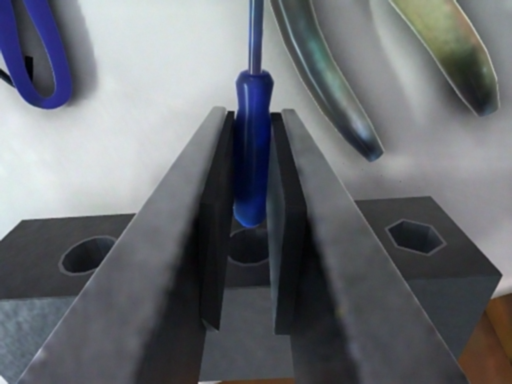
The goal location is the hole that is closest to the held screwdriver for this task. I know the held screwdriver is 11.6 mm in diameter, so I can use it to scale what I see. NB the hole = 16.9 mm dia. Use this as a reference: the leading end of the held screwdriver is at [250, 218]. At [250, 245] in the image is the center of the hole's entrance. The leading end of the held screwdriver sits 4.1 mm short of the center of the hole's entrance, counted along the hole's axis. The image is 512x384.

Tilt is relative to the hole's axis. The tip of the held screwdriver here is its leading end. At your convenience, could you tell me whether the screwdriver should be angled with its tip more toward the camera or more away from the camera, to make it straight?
Toward
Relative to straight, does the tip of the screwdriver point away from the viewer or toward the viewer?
away
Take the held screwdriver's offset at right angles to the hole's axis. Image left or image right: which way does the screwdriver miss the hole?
Image right
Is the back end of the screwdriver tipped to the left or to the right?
right
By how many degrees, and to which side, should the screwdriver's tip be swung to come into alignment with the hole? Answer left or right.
4.8 degrees, right
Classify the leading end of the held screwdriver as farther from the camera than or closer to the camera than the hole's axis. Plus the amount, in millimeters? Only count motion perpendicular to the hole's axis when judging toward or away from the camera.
Farther, 9 mm
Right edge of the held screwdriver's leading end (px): [264, 218]
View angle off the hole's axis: 48.1 degrees
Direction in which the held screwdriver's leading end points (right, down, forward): [-0.03, 0.76, 0.65]
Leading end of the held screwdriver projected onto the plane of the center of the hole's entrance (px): [251, 228]
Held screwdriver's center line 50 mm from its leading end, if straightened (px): [236, 64]
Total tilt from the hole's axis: 10.3 degrees
